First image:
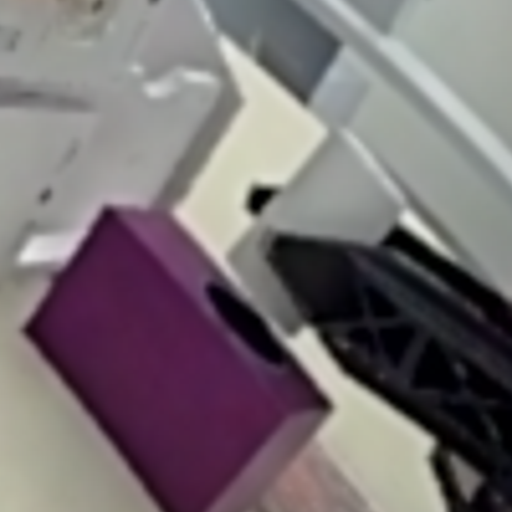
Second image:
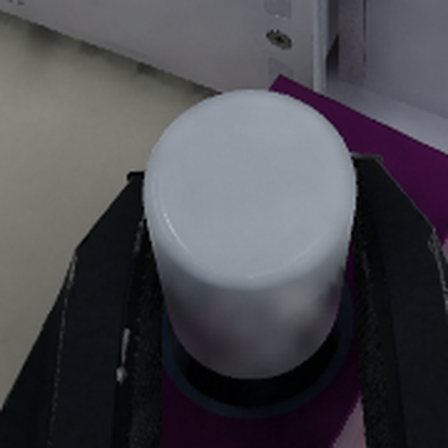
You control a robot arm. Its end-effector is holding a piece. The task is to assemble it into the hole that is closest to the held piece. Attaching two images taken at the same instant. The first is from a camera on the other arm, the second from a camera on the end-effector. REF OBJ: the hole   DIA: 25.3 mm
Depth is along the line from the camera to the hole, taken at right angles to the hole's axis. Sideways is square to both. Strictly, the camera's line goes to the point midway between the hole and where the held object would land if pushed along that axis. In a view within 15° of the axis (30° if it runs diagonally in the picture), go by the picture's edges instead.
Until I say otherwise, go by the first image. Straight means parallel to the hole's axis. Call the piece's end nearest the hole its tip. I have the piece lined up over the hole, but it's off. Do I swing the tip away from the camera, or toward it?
Away from the camera.

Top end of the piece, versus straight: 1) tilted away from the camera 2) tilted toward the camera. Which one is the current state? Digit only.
1

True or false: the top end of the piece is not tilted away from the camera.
False

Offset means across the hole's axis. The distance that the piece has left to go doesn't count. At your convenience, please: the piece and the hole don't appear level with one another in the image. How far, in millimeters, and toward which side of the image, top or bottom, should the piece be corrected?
Toward the bottom, 1.0 mm

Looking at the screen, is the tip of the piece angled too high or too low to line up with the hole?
Too high

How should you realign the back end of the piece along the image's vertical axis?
Tilt it up
